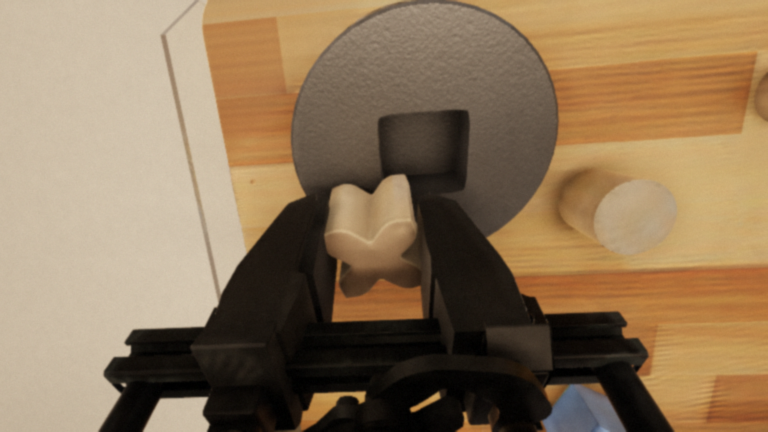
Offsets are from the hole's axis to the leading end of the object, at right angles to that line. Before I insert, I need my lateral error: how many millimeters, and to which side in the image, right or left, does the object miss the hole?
17.4 mm, left
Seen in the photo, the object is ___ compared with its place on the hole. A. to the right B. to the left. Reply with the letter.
B
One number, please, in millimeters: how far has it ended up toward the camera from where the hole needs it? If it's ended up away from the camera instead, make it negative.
-16.4 mm
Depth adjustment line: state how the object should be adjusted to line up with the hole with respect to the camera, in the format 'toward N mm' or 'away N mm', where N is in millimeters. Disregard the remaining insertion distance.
toward 16.4 mm
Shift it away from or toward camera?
Toward
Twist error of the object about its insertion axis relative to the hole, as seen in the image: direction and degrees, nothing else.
counterclockwise 8°
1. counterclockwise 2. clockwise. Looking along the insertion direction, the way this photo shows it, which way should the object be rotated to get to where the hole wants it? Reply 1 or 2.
2
